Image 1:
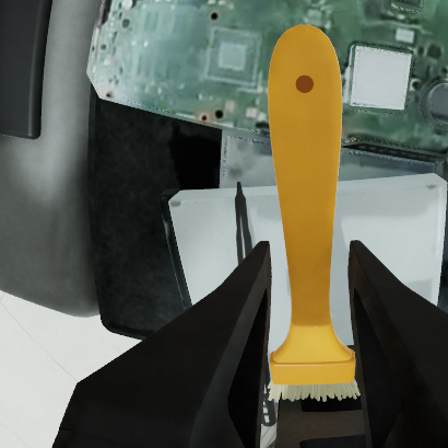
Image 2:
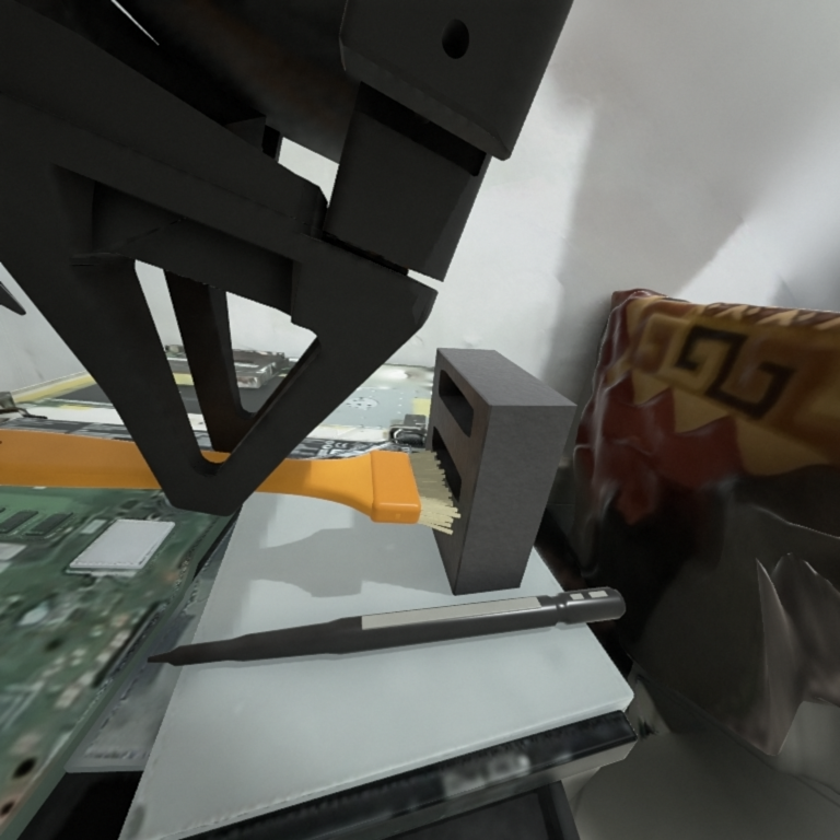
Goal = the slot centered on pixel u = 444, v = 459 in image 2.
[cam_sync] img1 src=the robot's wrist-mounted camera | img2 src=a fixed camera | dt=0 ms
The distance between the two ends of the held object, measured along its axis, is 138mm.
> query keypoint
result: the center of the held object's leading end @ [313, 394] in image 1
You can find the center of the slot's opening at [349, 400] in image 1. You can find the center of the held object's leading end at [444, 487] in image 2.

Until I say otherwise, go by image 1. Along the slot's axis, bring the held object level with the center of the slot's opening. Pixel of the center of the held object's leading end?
[314, 400]
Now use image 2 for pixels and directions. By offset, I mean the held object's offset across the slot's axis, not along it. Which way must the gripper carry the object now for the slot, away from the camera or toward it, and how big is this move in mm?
Away from the camera, 10.5 mm.
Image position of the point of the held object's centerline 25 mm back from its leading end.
[372, 481]
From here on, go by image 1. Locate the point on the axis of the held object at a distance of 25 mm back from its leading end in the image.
[312, 357]
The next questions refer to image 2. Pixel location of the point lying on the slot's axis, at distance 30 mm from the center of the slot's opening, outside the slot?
[365, 462]
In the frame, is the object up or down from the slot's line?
It's down from the line in the frame.
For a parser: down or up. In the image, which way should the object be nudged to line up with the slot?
up
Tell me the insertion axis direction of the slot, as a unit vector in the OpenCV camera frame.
[0.98, -0.01, 0.22]
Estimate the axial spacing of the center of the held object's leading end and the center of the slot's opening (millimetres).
3.5
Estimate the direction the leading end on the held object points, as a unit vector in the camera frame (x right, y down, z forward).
[0.96, 0.12, 0.24]
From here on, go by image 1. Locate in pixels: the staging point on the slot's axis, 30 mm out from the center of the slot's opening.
[348, 349]
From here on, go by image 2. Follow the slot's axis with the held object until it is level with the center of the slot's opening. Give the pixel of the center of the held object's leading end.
[454, 486]
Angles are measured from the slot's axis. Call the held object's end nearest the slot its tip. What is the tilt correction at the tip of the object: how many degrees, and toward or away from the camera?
2.7° toward the camera
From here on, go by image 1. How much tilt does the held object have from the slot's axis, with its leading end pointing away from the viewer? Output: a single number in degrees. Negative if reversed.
7.1
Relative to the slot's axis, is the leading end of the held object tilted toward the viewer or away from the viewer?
away
